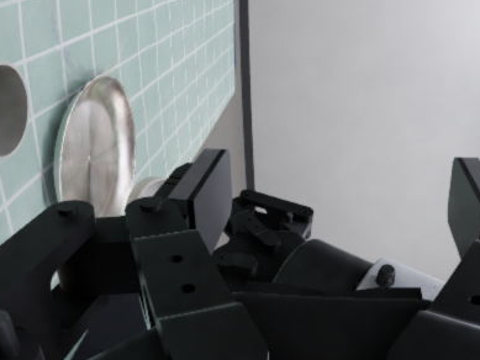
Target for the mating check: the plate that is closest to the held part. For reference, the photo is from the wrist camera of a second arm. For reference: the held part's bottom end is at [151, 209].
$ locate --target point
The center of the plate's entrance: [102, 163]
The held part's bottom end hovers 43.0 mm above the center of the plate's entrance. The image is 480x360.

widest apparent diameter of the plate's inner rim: 168 px
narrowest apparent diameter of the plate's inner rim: 75 px
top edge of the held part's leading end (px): [155, 175]
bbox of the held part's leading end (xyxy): [124, 175, 176, 242]
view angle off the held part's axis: 42.0°
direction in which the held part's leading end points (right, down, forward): [-0.86, -0.01, 0.51]
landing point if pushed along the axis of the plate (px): [102, 204]

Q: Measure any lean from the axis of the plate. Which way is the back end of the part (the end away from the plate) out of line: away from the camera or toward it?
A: Toward it

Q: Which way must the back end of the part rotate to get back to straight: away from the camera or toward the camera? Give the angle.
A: Away from the camera, 27.9°

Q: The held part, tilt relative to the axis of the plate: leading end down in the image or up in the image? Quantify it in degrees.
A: up, 5.7°
